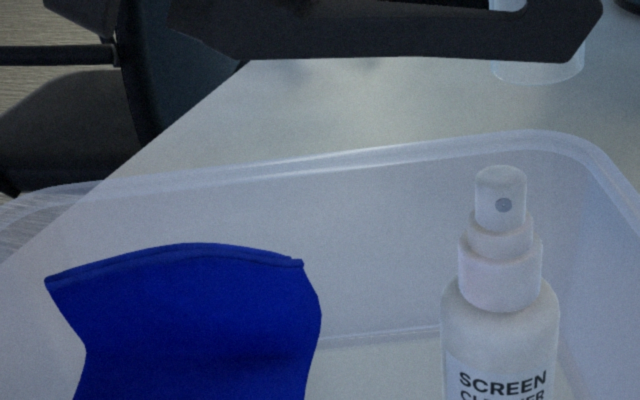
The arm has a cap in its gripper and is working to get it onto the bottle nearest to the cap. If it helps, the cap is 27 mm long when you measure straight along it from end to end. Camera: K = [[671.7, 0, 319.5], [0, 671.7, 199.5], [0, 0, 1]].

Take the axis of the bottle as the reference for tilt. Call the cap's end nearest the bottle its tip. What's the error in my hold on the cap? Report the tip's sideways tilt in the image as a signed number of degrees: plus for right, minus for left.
2°

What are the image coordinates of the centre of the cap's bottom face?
(536, 67)

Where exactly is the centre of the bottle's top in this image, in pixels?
(501, 175)

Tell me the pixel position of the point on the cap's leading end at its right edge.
(584, 65)

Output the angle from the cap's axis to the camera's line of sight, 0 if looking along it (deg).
67°

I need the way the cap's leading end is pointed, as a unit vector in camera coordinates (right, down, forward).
[0.17, 0.83, 0.53]

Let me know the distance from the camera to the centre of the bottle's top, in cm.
18.9 cm

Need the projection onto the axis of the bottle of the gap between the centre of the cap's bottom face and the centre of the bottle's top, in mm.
31 mm

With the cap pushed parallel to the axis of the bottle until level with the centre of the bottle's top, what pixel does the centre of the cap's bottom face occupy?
(531, 175)

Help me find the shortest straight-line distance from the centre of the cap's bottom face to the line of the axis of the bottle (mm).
8 mm
